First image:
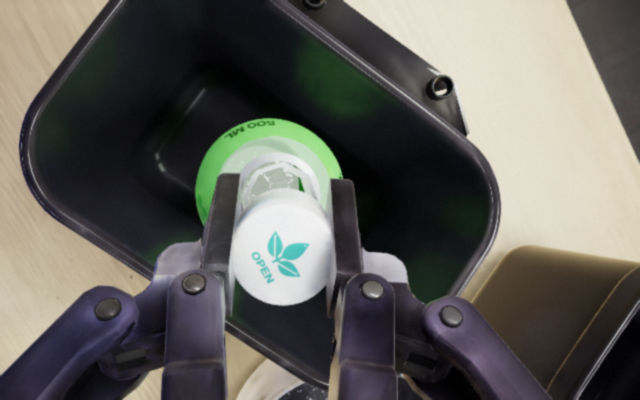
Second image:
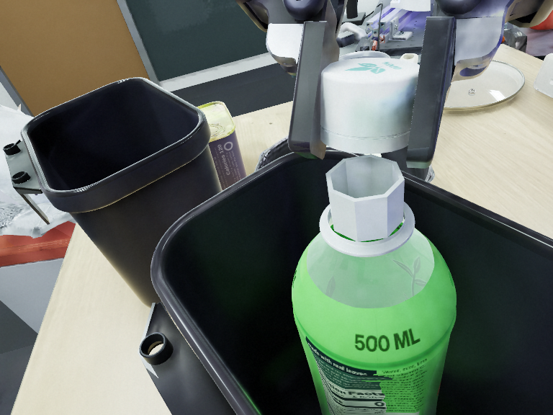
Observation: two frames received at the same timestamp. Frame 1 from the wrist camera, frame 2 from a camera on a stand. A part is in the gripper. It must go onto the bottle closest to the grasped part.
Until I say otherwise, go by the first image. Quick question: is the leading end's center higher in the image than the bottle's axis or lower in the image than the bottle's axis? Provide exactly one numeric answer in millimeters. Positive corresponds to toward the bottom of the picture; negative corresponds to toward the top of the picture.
10.6

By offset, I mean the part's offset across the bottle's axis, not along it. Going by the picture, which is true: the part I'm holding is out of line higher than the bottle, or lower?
lower

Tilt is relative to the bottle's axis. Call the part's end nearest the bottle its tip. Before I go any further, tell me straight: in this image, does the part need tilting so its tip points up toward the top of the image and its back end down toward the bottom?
No

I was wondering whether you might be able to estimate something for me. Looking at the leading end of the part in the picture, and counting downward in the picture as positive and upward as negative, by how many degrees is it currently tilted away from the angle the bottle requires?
-10.3°

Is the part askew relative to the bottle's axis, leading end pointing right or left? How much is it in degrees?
4.5° right

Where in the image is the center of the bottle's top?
[280, 199]

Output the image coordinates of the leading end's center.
[283, 234]

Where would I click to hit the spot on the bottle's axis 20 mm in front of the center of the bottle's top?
[286, 202]

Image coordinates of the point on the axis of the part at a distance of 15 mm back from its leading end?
[283, 249]

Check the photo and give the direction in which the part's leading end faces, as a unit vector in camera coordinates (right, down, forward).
[-0.07, -0.23, 0.97]

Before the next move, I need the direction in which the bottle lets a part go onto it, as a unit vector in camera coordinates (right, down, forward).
[-0.15, -0.05, 0.99]

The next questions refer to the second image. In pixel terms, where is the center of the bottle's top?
[363, 176]

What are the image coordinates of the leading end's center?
[365, 135]

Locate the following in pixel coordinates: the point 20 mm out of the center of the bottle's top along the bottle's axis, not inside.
[360, 119]

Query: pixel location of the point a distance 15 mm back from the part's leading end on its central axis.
[369, 87]

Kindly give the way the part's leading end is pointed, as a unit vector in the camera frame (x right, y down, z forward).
[0.06, 0.85, 0.53]

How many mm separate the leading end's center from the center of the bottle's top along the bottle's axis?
8.4 mm

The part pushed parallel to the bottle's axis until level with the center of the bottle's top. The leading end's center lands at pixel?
[366, 157]

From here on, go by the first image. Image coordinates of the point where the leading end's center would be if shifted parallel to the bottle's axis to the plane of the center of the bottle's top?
[281, 231]

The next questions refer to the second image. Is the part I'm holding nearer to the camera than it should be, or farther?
It's farther than it should be.

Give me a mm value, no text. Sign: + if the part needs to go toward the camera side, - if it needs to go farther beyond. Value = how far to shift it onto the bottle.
10.5
